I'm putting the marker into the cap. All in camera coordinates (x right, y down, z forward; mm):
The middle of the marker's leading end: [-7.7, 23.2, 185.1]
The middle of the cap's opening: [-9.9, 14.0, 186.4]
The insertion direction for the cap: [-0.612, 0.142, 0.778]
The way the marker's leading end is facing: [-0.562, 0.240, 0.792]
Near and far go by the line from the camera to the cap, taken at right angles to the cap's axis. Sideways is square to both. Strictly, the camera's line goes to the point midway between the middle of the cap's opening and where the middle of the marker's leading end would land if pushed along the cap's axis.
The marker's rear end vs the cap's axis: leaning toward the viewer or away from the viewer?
Toward
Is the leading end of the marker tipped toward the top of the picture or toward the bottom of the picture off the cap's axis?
Down
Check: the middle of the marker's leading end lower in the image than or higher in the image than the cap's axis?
Lower
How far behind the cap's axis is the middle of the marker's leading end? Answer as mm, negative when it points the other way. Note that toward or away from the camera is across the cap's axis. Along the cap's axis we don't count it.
+0.7
